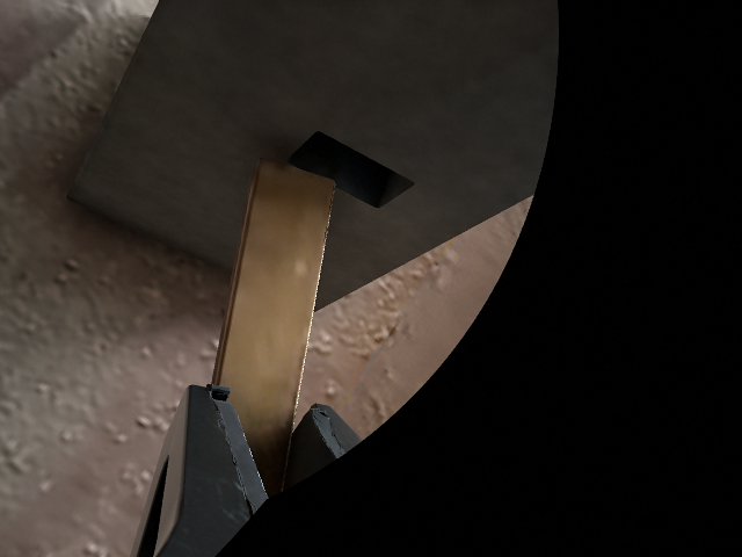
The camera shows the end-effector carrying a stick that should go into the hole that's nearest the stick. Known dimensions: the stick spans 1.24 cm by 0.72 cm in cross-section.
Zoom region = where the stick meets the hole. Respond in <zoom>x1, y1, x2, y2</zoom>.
<zoom>90, 10, 490, 410</zoom>
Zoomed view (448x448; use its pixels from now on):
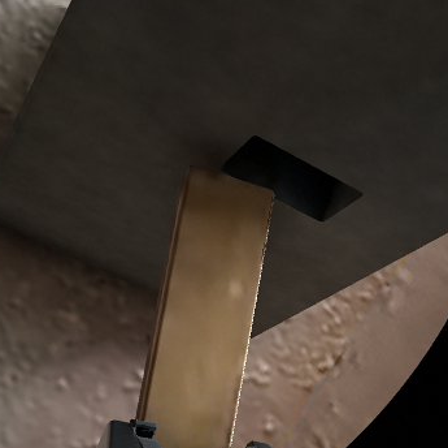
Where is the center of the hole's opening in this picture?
(290, 181)
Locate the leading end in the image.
(227, 183)
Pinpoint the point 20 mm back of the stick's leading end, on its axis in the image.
(203, 319)
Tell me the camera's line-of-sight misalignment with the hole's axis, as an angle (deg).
60
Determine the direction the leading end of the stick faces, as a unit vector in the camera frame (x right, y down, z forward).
[0.13, -0.94, 0.31]
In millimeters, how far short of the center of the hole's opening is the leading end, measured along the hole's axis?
2.7 mm
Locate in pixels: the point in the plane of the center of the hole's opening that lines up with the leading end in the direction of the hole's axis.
(232, 167)
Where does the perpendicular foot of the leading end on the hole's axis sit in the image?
(285, 197)
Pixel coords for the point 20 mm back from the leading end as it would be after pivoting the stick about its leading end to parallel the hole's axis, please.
(181, 310)
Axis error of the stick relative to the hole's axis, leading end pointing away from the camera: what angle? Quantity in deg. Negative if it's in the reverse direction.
-4
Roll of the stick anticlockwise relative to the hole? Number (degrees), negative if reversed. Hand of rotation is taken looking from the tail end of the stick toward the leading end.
8
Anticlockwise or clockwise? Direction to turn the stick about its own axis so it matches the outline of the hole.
clockwise
